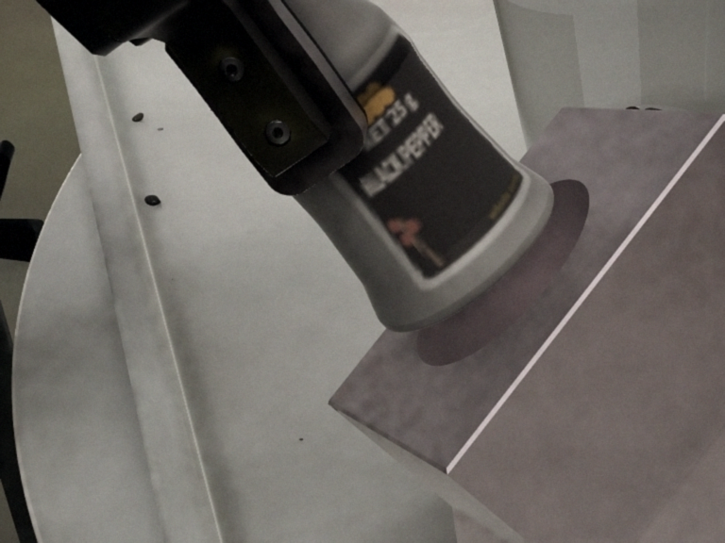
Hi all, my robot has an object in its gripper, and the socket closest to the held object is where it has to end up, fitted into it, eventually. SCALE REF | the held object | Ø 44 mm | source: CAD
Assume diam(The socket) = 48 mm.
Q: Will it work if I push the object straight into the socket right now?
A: Not yet. Swing the object's tail end 7 deg down in the image, pivoting on its leading end. Move the object 2.4 mm up in the image and 4.5 mm toward the camera. Then guide it straight in.

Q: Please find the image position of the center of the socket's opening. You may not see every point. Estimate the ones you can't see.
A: [500, 271]

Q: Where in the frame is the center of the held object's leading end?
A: [468, 257]

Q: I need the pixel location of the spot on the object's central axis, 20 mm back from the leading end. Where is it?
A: [407, 186]

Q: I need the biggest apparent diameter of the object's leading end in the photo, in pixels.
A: 217

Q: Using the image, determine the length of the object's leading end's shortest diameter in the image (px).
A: 75

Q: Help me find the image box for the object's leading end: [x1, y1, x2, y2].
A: [383, 183, 556, 334]

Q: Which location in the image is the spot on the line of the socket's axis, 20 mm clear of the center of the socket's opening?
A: [430, 208]

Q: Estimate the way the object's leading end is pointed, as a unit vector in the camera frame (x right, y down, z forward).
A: [0.63, 0.71, 0.32]

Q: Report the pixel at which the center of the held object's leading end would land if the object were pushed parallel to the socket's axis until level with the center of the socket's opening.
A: [487, 274]

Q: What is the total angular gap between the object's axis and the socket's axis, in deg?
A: 7
